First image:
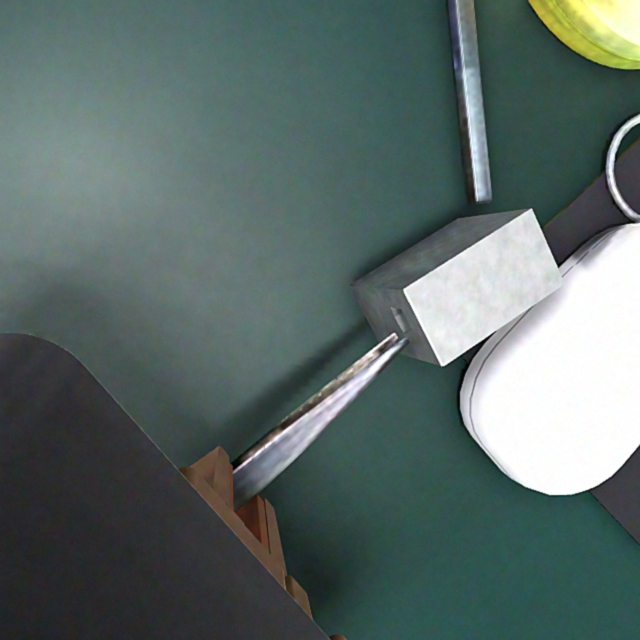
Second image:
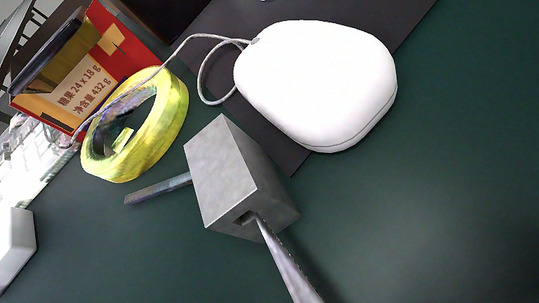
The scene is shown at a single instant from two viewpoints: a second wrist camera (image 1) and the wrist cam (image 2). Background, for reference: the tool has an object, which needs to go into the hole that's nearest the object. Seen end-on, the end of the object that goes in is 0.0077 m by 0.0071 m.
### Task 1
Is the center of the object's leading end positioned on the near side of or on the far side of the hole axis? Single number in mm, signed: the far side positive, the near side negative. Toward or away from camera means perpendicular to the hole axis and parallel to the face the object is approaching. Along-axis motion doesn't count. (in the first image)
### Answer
2.7
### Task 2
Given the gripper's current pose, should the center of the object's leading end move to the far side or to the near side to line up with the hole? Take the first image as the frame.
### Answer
near side
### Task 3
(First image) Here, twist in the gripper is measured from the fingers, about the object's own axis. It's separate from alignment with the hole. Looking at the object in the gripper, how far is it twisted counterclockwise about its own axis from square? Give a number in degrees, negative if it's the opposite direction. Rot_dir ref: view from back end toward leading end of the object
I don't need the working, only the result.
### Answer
-10
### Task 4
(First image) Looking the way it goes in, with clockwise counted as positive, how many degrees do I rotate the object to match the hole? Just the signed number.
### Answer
-12
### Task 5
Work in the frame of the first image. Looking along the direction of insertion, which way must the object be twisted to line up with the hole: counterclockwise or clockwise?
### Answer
counterclockwise
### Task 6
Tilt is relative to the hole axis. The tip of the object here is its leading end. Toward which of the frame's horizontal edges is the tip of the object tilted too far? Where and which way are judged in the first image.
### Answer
Toward the top edge
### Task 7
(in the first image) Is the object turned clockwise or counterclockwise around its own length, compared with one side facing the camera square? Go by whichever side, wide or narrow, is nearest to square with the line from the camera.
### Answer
clockwise
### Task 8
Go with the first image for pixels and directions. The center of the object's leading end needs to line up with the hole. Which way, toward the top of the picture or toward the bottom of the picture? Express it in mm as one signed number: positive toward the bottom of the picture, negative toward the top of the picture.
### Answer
-3.9
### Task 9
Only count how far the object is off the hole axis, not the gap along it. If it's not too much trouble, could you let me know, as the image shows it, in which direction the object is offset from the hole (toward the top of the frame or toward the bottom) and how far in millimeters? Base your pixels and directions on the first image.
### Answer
Toward the bottom of the frame, 3.9 mm
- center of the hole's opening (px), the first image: (401, 320)
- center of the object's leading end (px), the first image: (401, 337)
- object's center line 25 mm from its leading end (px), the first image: (338, 394)
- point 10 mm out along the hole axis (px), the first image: (373, 339)
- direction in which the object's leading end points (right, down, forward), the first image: [0.74, -0.63, 0.24]
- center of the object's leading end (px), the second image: (258, 216)
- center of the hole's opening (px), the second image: (246, 218)
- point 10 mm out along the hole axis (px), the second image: (255, 241)
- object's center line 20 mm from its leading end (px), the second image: (285, 261)
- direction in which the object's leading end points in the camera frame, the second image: [-0.47, -0.56, 0.68]
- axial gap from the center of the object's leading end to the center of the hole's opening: 1.9 mm
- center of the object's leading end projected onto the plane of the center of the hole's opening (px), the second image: (257, 212)
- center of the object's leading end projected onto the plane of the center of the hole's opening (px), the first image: (406, 334)
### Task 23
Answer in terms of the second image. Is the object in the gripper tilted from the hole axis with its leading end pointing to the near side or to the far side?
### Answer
far side
